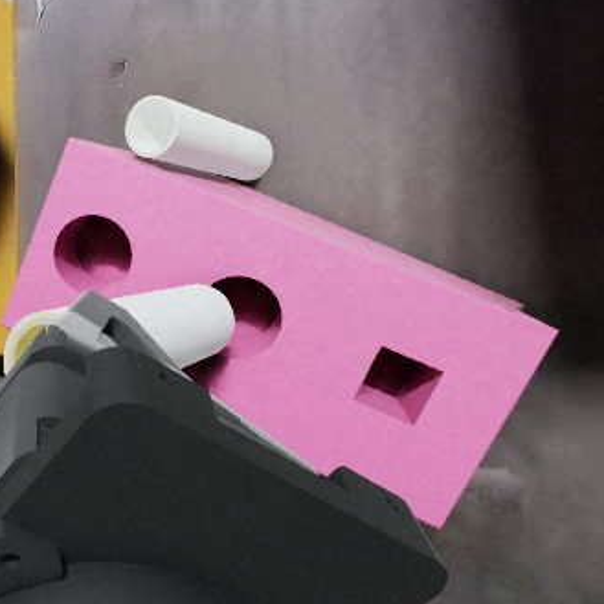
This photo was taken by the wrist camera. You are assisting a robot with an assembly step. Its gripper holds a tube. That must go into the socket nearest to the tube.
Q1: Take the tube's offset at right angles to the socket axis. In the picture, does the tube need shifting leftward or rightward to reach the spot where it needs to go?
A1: It needs shifting rightward.

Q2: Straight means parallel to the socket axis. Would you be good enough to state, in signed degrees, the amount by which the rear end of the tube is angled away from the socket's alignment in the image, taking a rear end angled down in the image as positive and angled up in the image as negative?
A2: -3°

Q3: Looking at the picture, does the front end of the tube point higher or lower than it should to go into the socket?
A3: lower

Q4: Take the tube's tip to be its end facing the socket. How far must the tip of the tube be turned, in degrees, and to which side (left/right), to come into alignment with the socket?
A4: 16 degrees, left
